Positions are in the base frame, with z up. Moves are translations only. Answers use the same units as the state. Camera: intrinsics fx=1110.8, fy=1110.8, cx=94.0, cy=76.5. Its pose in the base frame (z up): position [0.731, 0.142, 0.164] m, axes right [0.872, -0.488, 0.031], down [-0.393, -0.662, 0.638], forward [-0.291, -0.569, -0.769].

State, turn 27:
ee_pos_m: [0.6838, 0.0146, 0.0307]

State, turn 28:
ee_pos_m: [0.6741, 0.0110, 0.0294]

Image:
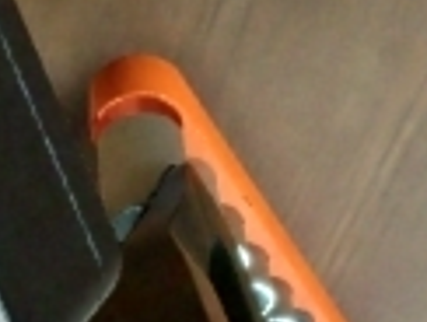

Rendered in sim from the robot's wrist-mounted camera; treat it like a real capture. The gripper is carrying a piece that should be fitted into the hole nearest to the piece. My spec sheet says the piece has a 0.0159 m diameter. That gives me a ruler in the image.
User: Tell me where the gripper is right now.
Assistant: [0.6741, 0.0110, 0.0294]
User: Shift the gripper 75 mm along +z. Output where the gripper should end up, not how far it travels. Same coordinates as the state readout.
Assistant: [0.6741, 0.0110, 0.1044]
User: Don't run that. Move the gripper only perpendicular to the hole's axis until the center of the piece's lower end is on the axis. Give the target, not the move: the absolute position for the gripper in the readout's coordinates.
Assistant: [0.6741, 0.0110, 0.0294]
